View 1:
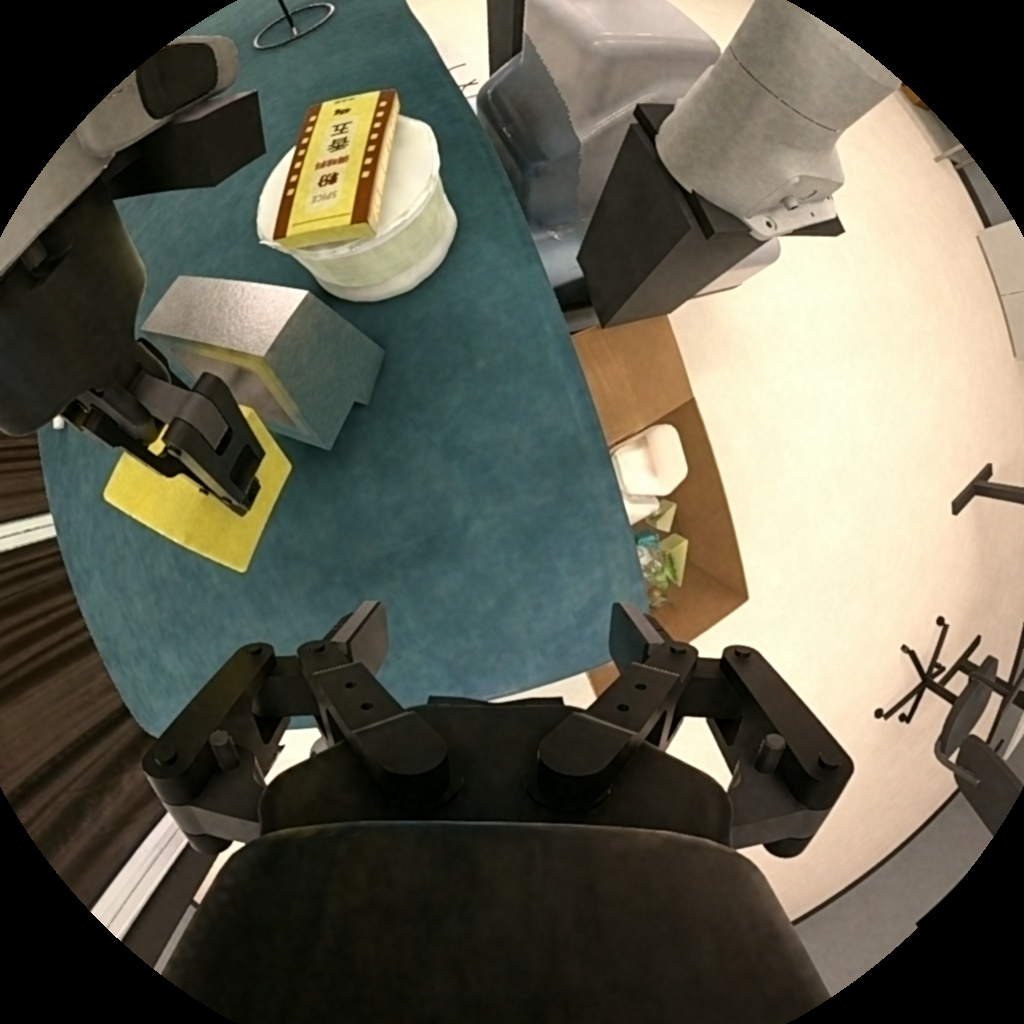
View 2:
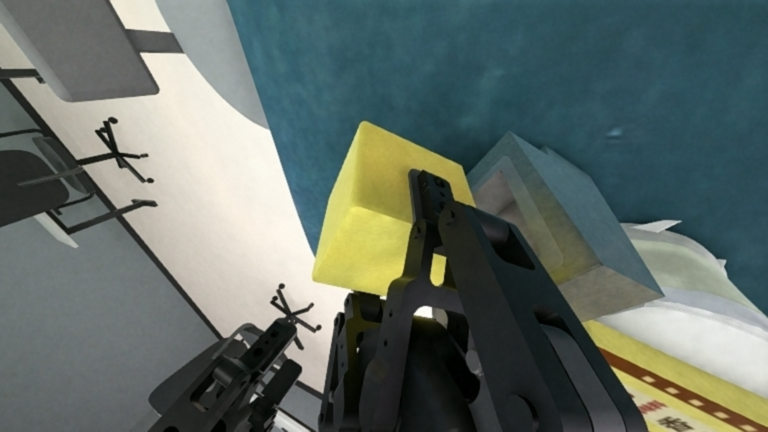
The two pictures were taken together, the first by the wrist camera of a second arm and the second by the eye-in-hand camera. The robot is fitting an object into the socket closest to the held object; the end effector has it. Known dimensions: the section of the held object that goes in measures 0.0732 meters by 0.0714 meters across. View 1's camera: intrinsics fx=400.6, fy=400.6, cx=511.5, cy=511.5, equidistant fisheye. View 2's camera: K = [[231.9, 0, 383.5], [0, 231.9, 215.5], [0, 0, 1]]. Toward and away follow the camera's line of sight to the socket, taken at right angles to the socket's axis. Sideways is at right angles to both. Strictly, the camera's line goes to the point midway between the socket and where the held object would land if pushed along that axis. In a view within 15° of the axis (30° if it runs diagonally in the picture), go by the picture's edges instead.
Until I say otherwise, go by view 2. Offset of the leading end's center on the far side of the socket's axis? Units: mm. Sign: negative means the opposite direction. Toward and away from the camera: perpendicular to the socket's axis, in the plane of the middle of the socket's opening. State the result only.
+8.3
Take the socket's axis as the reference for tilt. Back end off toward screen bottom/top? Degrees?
Toward screen bottom, 3°
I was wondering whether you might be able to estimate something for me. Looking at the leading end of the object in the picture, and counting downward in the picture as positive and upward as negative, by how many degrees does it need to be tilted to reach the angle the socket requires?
+3°
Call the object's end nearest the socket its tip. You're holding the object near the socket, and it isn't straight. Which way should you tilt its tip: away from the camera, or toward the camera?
toward
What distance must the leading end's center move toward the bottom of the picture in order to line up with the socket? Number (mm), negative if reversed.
-6.2
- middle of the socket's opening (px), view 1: (233, 388)
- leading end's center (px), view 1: (231, 424)
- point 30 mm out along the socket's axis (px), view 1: (210, 433)
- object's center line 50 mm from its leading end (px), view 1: (190, 500)
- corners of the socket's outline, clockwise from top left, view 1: (166, 346), (253, 368), (300, 429), (221, 403)
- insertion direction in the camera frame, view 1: [0.30, -0.92, 0.26]
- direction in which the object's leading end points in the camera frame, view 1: [0.29, -0.89, 0.35]
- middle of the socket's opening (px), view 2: (472, 239)
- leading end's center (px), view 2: (438, 234)
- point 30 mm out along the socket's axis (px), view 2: (435, 222)
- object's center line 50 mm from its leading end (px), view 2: (372, 210)
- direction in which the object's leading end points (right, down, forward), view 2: [0.89, 0.31, 0.34]
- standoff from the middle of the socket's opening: 20.1 mm
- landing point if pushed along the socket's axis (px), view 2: (461, 244)
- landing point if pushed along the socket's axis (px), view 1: (247, 394)
